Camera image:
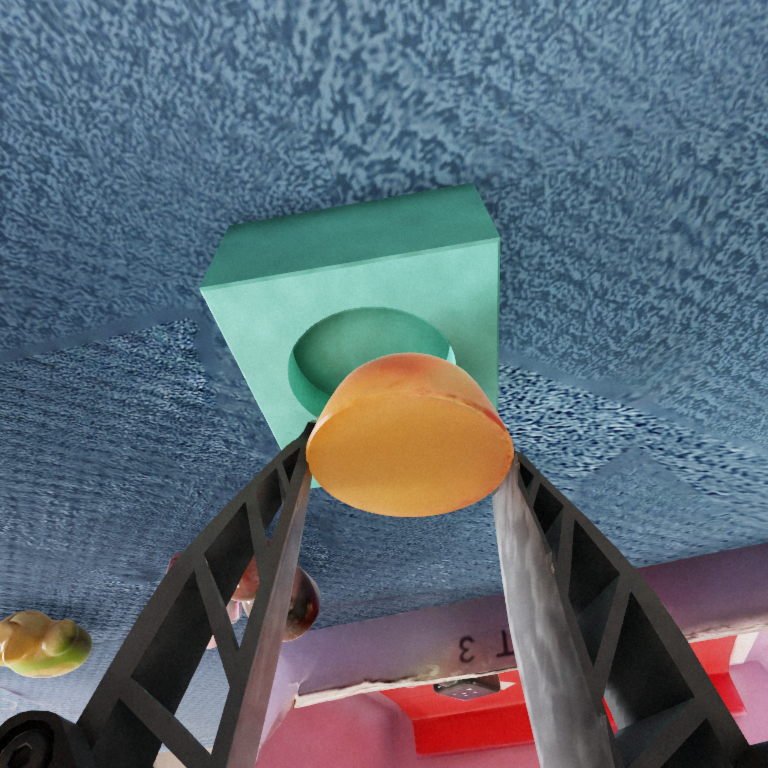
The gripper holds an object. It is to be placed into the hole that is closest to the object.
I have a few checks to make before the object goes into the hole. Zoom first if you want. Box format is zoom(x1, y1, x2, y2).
zoom(190, 180, 550, 540)
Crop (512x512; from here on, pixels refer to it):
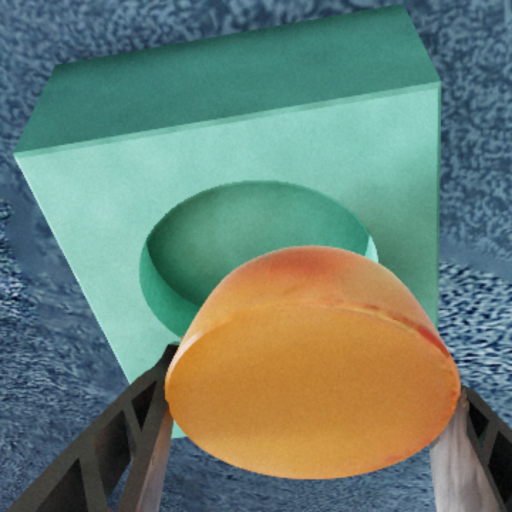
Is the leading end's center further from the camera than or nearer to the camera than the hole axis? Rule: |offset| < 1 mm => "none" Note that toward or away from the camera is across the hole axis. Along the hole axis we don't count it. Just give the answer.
further
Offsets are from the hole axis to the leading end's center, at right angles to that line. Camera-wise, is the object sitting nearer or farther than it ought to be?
farther
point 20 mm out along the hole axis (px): (262, 377)
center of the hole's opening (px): (259, 280)
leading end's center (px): (309, 317)
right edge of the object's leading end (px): (411, 314)
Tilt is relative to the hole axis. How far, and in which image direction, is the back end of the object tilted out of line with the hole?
3.6° to the left
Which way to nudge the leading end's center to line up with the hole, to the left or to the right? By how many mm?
left, 7.5 mm
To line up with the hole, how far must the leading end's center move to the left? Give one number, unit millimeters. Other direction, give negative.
7.5
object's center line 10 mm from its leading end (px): (310, 367)
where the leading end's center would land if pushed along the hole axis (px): (306, 284)
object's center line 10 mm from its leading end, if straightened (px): (315, 367)
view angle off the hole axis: 42.4°
